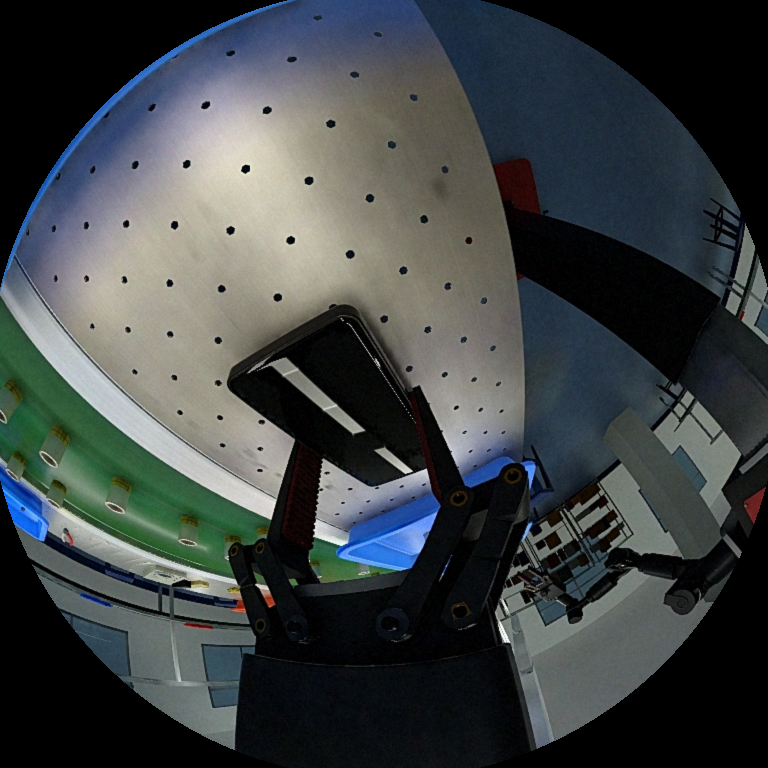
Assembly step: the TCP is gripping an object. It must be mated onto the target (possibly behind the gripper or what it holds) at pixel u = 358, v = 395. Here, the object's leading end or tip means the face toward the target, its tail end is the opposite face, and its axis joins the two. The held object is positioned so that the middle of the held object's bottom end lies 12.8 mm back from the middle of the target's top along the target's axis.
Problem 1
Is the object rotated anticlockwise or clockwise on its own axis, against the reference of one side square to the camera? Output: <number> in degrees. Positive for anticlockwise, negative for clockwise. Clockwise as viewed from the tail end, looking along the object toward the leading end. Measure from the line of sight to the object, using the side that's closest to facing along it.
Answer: +21

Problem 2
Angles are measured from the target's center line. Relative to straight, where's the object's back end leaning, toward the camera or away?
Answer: It's leaning away from the camera.

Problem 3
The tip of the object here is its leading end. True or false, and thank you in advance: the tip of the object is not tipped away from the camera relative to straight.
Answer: True

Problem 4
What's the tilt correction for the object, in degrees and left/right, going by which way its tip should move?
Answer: 6° left

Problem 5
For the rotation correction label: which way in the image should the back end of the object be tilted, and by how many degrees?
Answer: Right, 6°

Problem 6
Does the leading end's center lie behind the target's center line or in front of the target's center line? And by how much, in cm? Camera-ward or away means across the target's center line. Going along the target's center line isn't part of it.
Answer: behind, 1.26 cm

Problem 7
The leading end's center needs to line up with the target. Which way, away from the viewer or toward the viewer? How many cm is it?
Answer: toward, 1.26 cm
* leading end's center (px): (362, 423)
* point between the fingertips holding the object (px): (361, 420)
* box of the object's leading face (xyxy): [225, 296, 442, 478]
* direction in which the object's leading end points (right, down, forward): [-0.19, -0.72, 0.66]
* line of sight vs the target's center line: 43°
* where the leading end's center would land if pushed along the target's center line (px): (358, 410)
